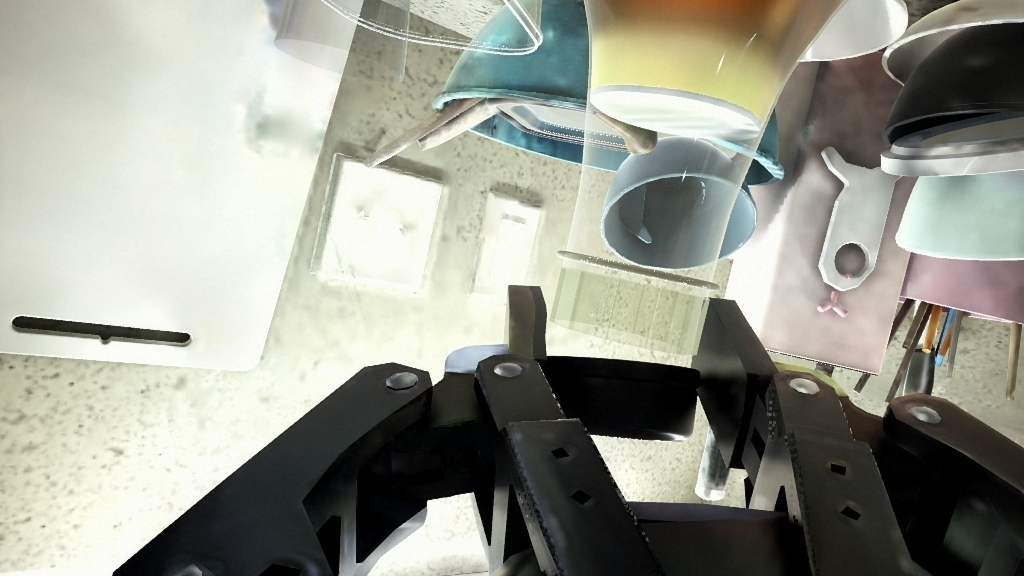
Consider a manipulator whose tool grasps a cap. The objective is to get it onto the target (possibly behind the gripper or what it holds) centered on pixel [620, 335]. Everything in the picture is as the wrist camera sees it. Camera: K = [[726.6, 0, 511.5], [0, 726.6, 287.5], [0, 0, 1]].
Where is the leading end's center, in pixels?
(613, 364)
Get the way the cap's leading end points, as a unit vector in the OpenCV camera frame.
[0.09, -0.98, 0.16]
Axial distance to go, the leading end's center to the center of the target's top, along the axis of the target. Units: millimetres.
7 mm
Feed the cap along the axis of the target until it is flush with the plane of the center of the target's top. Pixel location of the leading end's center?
(620, 335)
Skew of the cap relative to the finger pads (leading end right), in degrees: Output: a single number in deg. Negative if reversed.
1
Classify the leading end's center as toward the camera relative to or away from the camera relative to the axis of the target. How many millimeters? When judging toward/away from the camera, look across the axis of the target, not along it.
Unclear from this view: probably between 7 mm toward and 5 mm away. A closer look or another angle would help.
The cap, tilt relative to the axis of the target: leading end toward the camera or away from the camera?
Away
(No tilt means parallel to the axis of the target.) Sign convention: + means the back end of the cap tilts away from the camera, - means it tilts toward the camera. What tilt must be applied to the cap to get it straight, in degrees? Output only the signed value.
+11
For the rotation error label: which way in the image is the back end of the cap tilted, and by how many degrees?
Right, 9°
